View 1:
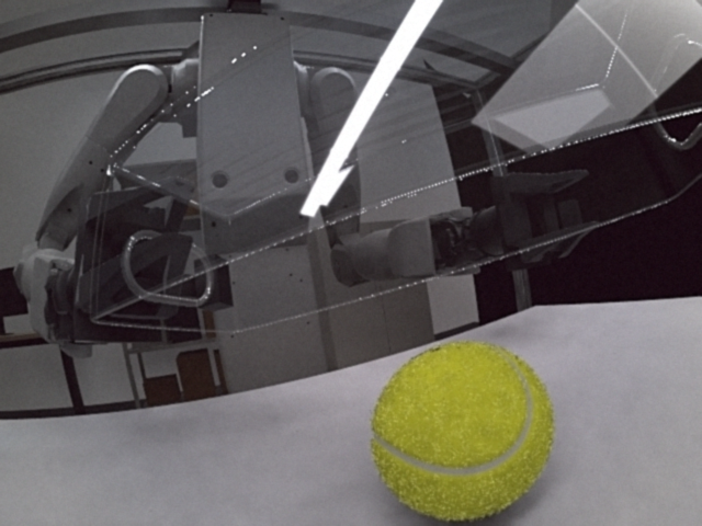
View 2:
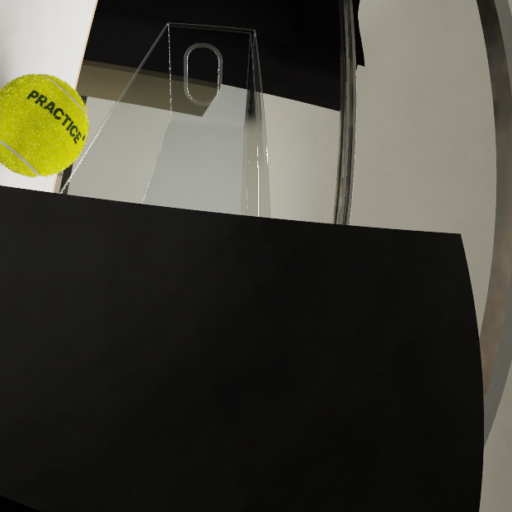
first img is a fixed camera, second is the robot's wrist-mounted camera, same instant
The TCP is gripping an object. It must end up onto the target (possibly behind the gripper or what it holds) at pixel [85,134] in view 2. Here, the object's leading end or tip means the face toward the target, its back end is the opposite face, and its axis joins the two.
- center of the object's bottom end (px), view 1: [438, 250]
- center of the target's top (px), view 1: [452, 347]
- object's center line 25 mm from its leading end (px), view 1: [418, 184]
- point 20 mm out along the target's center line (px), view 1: [444, 289]
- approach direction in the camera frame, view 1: [0.16, 0.99, -0.05]
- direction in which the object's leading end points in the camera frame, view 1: [0.20, 0.94, -0.28]
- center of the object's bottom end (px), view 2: [136, 147]
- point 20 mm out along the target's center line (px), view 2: [117, 140]
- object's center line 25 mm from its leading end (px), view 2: [176, 150]
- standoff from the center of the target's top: 33.0 mm
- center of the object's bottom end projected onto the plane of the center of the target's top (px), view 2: [85, 138]
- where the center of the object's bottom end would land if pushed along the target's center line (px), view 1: [453, 349]
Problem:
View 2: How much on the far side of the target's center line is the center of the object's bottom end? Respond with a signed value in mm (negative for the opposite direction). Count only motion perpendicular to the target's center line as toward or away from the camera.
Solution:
2.2
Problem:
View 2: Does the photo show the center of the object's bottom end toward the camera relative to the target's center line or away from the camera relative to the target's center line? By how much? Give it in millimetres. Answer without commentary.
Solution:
2.2 mm away
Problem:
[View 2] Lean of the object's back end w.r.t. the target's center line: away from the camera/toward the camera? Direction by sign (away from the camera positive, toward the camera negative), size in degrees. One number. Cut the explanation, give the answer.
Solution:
-13
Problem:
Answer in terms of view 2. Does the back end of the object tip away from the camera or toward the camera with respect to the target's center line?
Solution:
toward
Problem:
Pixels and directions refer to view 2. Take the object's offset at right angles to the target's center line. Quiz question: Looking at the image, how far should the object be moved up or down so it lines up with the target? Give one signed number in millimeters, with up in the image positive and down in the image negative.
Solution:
+2.5 mm
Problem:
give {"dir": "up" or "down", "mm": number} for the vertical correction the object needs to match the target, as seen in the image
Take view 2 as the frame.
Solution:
{"dir": "up", "mm": 2.5}
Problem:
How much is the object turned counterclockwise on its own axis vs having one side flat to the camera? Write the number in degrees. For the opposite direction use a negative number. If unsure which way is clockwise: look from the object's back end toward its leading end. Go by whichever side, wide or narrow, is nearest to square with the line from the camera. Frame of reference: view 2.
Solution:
33
